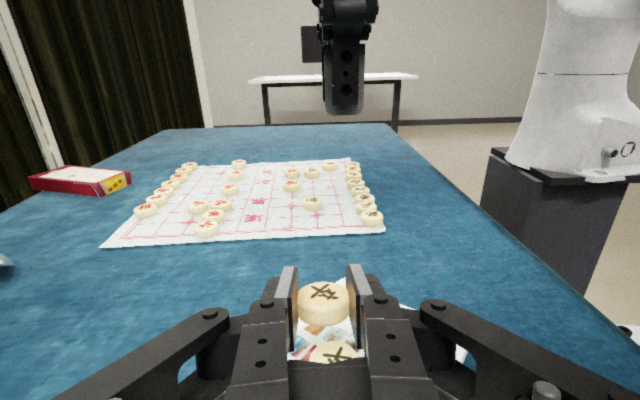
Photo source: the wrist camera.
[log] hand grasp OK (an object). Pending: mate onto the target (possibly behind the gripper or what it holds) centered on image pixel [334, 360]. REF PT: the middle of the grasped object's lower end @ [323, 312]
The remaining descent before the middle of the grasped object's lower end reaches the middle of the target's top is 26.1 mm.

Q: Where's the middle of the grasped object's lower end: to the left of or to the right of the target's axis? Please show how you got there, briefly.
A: Bottom at [323, 312], target at [334, 360]
Gap along the axis ≈ 26.1 mm
Pushed straight on, it lands at [324, 351]
Its miss has a component of 9.5 px left
Scale that way ≈ 2.0 px/mm
Offset = 9.5 / 2.0 = 4.8 mm
Final answer: Left

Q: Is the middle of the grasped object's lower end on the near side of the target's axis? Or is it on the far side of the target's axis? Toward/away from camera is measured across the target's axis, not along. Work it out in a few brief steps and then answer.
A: Bottom at [323, 312], target at [334, 360]
Gap along the axis ≈ 26.1 mm
Pushed straight on, it lands at [324, 351]
Its miss has a component of 8.8 px to the far side
Scale that way ≈ 1.72 px/mm
Offset = 8.8 / 1.72 = 5.1 mm
Final answer: Far side

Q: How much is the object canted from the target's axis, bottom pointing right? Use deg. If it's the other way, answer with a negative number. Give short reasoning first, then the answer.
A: Bottom at [323, 312]
10 mm back along its center line: [322, 292]
If it were straight, that would be at [323, 295]
The difference has a component of 0.2 px left
At about 2.16 px/mm, that's 0.2 / 2.16 = 0.1 mm
Its top leans asin(0.1 / 10) = 1° that way, so its bottom points right
Final answer: 1

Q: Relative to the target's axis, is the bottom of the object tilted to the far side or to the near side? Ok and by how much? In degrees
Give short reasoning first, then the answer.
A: If it were straight, the object would be seen about 46° from end-on
It's seen about 58° from end-on
Its top leans 58 - 46 = 12° to the far side, so its bottom points to the near side
Final answer: 12° to the near side
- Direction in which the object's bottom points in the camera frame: [0.03, 0.97, 0.22]
